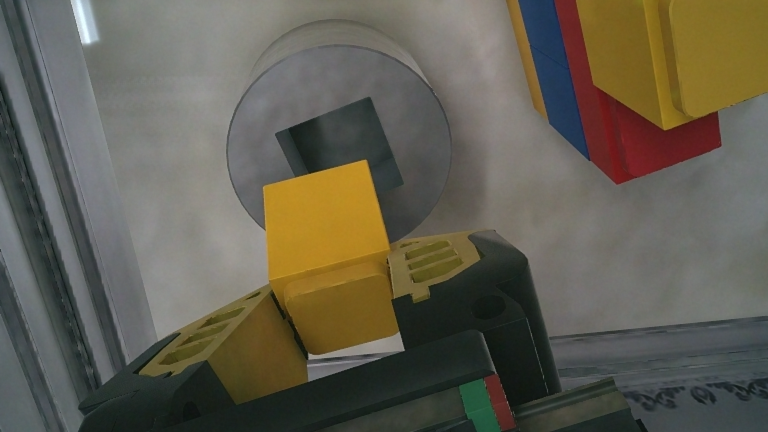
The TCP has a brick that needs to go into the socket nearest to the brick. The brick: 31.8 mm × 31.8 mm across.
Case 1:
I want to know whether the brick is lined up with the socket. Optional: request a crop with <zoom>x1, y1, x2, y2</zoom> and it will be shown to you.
<zoom>140, 0, 530, 390</zoom>
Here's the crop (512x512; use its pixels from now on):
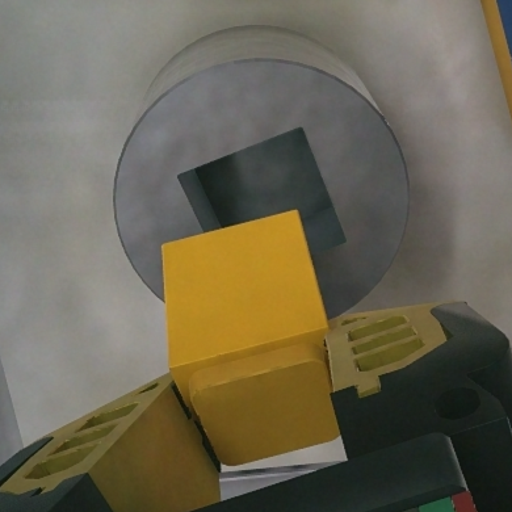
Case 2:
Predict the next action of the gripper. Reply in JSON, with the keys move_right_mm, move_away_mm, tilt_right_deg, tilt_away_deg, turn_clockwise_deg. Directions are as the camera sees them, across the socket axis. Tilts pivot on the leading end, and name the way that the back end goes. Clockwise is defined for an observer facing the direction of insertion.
{"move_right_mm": 5.3, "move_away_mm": -11.8, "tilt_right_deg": -5, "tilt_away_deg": -15, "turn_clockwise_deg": -8}
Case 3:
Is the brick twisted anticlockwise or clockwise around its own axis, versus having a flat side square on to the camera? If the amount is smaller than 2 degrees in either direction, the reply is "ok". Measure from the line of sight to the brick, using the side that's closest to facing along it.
anticlockwise
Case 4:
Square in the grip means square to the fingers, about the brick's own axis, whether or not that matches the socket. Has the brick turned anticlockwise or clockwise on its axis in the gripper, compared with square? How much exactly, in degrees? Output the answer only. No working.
6.7 degrees clockwise
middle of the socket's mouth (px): (264, 209)
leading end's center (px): (246, 276)
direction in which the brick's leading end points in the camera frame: [-0.18, -0.66, 0.73]
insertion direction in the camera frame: [-0.09, -0.44, 0.89]
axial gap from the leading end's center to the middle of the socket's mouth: 13.1 mm
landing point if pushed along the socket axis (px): (245, 254)
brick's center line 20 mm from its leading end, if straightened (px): (247, 317)
